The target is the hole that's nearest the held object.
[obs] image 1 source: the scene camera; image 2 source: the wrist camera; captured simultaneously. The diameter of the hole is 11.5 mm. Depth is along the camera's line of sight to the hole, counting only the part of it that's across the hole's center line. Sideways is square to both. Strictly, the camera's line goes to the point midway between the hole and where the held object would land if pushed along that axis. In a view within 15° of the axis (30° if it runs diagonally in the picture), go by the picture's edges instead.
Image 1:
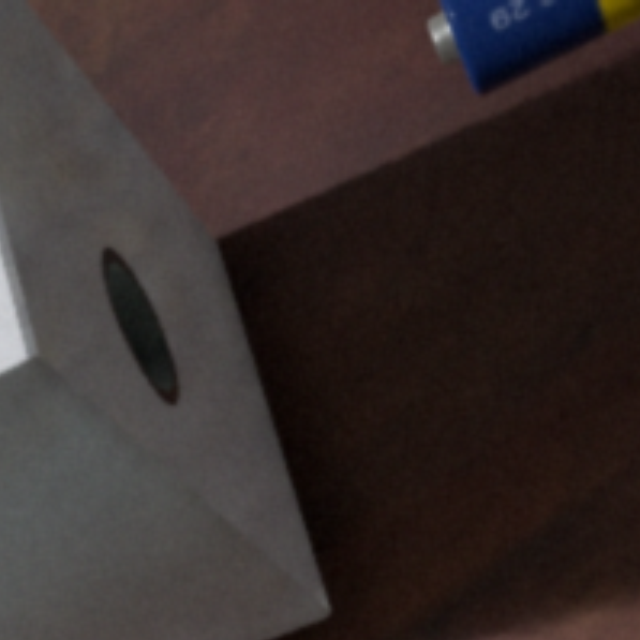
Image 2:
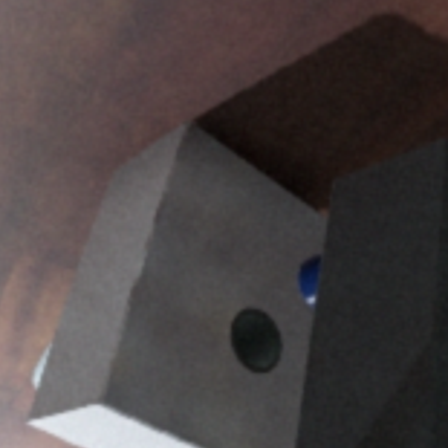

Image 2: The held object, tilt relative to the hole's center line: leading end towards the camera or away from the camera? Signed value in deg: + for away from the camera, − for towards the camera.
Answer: -1
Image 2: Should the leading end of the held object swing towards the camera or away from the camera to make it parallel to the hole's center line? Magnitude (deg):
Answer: 1° away
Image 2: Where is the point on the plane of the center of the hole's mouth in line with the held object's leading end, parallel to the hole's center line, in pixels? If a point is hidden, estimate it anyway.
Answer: (217, 322)
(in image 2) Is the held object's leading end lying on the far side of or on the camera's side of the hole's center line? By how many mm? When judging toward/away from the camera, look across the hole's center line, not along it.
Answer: 9 mm to the camera's side
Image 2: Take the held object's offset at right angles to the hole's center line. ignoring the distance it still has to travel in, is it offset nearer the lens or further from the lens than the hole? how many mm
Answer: nearer the lens, 9 mm
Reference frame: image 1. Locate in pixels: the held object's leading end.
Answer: (434, 44)
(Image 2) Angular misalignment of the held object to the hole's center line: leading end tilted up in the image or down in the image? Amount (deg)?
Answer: 1° down
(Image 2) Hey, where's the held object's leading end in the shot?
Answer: (312, 287)
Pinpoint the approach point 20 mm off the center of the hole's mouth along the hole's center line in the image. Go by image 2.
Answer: (322, 318)
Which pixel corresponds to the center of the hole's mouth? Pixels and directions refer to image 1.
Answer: (141, 327)
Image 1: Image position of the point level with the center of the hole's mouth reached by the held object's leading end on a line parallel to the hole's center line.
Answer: (108, 219)
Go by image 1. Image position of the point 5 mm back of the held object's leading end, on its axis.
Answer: (499, 11)
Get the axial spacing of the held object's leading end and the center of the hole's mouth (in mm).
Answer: 28
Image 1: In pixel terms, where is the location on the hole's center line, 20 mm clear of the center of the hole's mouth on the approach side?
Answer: (371, 212)
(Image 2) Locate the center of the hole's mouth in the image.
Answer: (256, 340)
